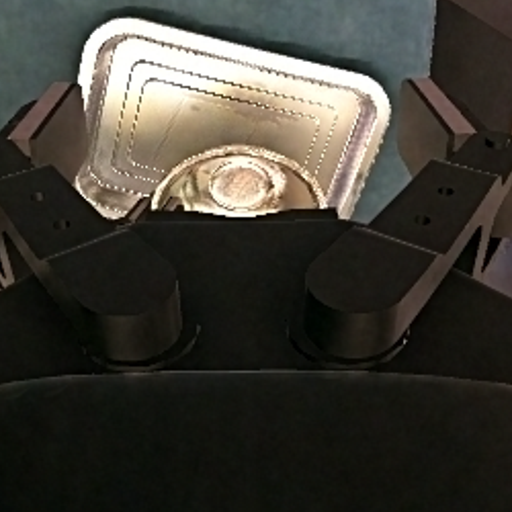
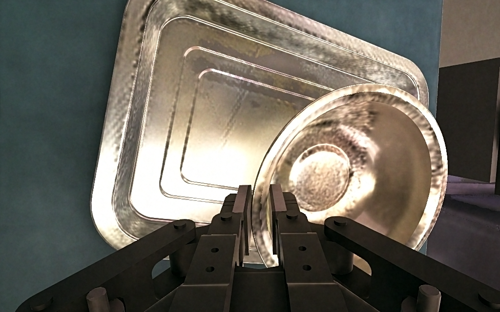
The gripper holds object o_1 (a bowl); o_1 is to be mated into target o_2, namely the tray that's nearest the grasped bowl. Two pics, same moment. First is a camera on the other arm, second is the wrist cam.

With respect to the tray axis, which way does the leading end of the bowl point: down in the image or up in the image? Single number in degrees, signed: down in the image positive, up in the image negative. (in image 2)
-5.8
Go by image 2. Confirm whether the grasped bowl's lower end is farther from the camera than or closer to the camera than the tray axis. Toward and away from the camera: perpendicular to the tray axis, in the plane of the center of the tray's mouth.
Farther
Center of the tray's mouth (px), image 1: (221, 152)
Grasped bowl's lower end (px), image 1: (240, 185)
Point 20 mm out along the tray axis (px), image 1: (221, 165)
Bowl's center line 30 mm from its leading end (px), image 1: (239, 209)
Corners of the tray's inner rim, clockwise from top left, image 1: (103, 25), (385, 95), (322, 251), (71, 197)
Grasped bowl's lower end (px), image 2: (320, 178)
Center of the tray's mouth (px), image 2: (292, 146)
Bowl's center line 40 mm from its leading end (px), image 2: (356, 198)
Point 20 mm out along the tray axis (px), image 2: (306, 149)
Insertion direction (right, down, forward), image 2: [-0.33, -0.13, 0.93]
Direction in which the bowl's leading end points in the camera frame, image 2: [-0.29, -0.22, 0.93]
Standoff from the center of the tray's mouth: 14.4 mm
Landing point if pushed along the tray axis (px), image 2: (309, 174)
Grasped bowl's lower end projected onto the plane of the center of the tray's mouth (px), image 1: (240, 176)
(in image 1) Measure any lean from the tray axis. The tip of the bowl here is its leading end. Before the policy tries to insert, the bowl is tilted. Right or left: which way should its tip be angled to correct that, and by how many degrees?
Left, 2.7 degrees
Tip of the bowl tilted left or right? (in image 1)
Right
